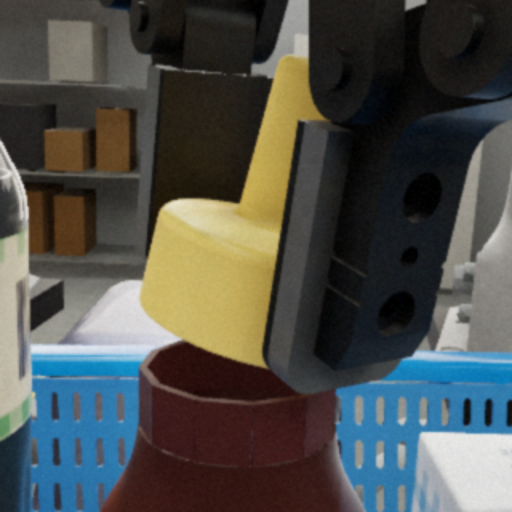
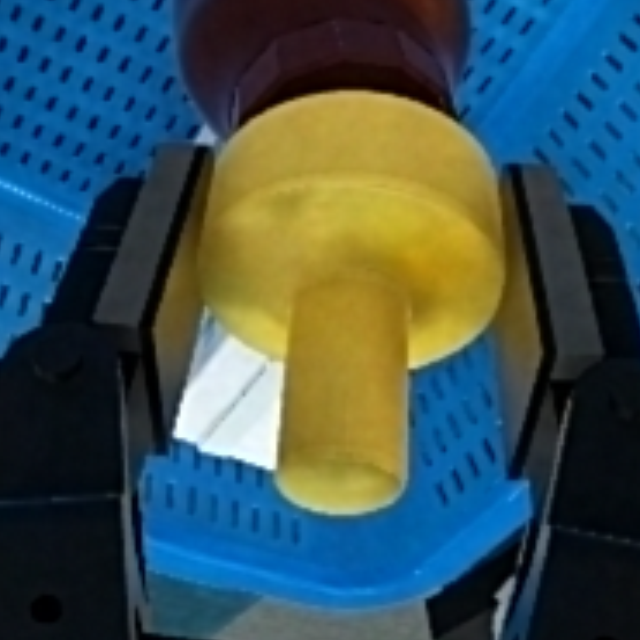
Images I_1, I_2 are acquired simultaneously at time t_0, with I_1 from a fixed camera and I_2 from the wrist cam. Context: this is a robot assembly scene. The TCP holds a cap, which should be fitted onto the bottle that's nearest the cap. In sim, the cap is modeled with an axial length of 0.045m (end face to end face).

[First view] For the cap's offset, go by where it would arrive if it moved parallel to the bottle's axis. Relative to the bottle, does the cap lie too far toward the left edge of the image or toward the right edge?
It lies too far toward the right edge.
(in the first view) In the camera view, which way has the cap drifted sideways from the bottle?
To the right
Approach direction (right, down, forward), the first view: [-0.04, 0.97, 0.24]
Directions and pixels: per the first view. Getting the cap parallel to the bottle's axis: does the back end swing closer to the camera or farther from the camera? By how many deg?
Farther, 1°
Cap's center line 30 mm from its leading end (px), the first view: [300, 154]
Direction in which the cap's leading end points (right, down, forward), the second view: [0.09, -0.62, 0.78]
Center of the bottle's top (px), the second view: [349, 156]
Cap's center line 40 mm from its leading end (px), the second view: [341, 454]
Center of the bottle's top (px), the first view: [239, 365]
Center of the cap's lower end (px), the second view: [354, 201]
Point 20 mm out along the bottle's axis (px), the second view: [367, 243]
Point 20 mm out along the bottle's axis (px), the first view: [243, 253]
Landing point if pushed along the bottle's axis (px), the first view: [252, 363]
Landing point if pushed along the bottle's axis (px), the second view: [348, 171]
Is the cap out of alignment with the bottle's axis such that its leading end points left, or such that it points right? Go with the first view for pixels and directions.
Left
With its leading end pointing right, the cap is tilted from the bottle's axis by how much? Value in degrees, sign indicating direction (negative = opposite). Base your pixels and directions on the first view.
-13
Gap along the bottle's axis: 7.4 mm
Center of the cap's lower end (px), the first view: [253, 323]
